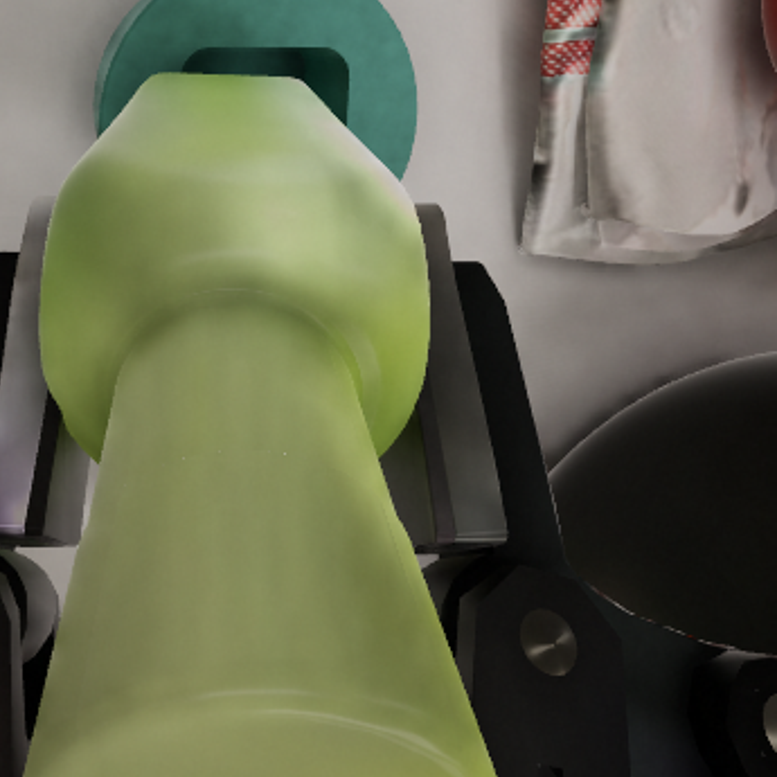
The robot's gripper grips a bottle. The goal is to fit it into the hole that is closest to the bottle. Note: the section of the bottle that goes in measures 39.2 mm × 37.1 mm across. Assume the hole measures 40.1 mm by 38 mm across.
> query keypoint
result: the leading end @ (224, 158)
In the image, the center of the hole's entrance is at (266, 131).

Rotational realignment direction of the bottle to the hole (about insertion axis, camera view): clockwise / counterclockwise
counterclockwise
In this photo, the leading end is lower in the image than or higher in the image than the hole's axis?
Lower
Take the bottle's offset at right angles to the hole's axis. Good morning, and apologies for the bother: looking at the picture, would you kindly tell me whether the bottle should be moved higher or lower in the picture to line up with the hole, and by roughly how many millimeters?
Higher, by 4.7 mm
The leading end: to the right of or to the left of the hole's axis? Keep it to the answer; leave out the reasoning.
Left
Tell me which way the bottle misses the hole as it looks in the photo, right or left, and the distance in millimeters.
Left, 11.4 millimeters
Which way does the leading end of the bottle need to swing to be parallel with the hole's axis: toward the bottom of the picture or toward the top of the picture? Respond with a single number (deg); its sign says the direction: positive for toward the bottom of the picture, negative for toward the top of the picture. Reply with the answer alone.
3.0
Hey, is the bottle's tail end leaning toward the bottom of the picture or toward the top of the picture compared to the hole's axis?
Down
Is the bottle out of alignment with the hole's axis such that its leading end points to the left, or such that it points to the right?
Right
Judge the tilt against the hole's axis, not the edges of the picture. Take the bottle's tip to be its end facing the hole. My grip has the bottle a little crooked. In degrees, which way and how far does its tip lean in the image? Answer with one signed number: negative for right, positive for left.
-11.9°
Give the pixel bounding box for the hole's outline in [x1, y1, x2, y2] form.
[179, 45, 352, 214]
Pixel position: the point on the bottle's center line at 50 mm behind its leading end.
(231, 246)
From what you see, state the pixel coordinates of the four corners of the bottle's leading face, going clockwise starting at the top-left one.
(135, 71), (320, 76), (304, 238), (137, 233)
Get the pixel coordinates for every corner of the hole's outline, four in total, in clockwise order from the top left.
(179, 47), (352, 45), (341, 204), (182, 214)
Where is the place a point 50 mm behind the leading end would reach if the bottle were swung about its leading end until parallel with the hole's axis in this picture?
(301, 228)
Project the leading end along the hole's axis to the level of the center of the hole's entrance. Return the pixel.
(217, 153)
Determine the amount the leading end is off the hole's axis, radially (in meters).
0.0124 m
